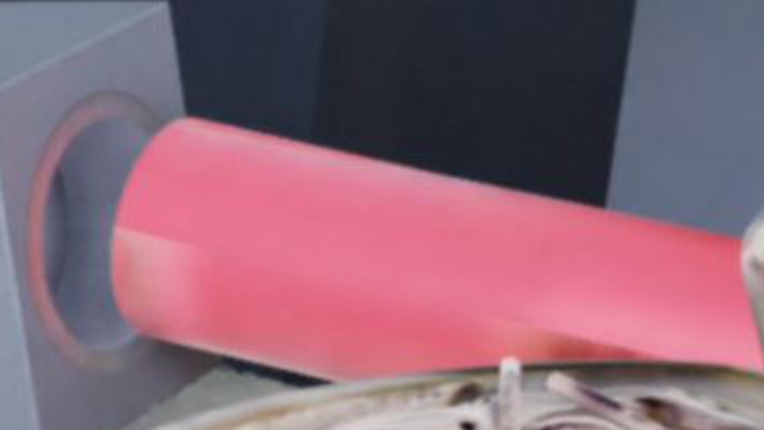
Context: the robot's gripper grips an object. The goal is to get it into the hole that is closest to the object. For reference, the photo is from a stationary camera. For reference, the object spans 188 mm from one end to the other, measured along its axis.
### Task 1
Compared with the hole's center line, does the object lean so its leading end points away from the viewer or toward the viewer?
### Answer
toward
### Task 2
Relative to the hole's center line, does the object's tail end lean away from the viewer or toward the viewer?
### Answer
away
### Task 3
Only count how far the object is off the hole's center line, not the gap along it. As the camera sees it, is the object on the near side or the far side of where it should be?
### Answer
the far side
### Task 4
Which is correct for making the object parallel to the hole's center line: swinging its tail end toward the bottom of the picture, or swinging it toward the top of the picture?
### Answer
up
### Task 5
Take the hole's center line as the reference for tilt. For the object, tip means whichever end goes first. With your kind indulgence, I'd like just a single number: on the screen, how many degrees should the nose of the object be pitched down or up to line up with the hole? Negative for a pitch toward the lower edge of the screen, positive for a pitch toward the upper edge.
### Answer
-9.8°
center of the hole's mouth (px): (109, 234)
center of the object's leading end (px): (165, 225)
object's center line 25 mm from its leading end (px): (299, 256)
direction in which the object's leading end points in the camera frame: [-0.87, -0.18, 0.46]
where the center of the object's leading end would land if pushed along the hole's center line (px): (121, 224)
